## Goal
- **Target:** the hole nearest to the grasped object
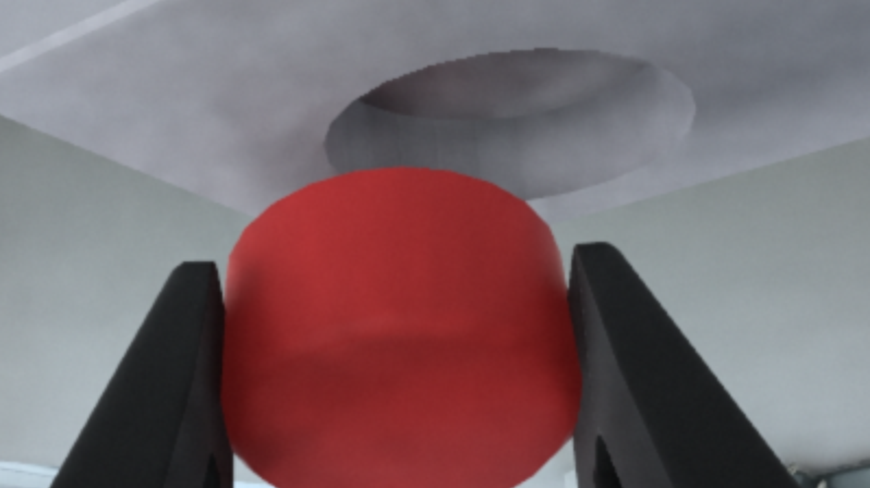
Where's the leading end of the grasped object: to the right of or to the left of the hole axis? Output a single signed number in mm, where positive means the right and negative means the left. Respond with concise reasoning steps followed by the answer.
Leading end at (394, 282), hole at (508, 136)
Gap along the axis ≈ 11.6 mm
Pushed straight in, it lands at (385, 164)
Its miss has a component of 125.2 px to the left
Scale that way ≈ 10.81 px/mm
Offset = 125.2 / 10.81 = 11.6 mm
Answer: -11.6

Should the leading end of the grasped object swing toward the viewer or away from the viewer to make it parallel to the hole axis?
toward

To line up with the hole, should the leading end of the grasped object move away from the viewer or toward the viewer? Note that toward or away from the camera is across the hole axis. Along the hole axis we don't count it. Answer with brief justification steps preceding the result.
Leading end at (394, 282), hole at (508, 136)
Gap along the axis ≈ 11.6 mm
Pushed straight in, it lands at (385, 164)
Its miss has a component of 16.1 px away from the viewer
Scale that way ≈ 4.28 px/mm
Offset = 16.1 / 4.28 = 3.8 mm
Answer: toward
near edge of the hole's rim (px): (509, 50)
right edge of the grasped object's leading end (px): (562, 265)
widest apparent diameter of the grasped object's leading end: 337 px
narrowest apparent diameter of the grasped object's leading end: 210 px
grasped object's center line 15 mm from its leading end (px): (403, 426)
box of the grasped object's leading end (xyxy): [225, 166, 560, 379]
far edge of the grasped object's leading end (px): (409, 377)
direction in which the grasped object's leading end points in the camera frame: [-0.04, -0.71, 0.71]
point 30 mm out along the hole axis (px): (548, 471)
